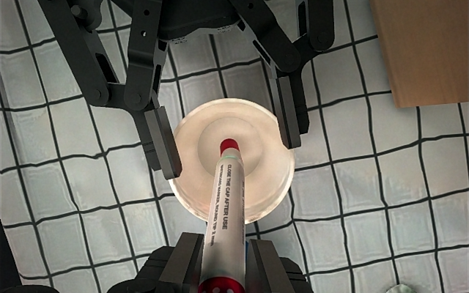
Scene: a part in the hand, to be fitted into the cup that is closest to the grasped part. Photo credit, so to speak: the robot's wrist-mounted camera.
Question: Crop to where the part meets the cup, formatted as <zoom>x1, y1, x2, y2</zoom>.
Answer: <zoom>100, 13, 380, 293</zoom>
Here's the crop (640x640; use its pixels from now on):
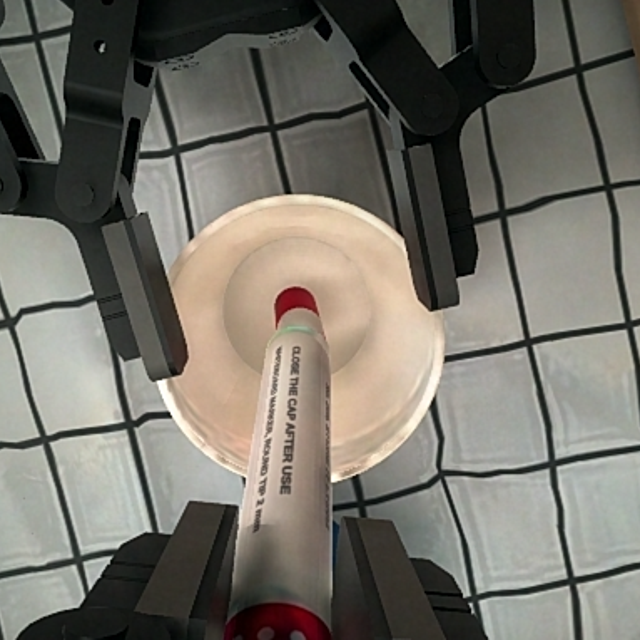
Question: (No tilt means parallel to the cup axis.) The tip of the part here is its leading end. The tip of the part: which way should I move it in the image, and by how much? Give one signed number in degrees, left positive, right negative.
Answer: 2°
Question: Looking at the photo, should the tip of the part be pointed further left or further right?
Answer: It should be pointed further left.
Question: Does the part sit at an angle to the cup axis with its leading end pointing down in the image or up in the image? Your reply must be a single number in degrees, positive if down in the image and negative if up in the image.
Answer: -20
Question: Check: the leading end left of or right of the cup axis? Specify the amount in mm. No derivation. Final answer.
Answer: 0 mm
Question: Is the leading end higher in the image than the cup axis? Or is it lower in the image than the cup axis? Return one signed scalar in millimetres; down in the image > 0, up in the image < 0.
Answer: -5
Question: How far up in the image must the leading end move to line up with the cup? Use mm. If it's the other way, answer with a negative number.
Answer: -5
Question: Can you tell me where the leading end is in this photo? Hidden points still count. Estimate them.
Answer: (300, 327)
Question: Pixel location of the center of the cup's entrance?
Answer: (298, 344)
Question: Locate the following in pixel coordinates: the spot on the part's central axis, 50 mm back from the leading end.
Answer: (291, 447)
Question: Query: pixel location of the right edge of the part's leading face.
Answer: (322, 327)
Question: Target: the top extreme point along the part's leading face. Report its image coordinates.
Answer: (299, 306)
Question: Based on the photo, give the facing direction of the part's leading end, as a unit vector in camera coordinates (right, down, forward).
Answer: [0.03, -0.43, 0.90]
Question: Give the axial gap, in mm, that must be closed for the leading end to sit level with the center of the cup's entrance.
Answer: Can't tell exactly from nearly end-on: about 0 to 6 mm. A side view would help.
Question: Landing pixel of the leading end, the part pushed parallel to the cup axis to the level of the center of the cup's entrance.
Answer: (300, 325)
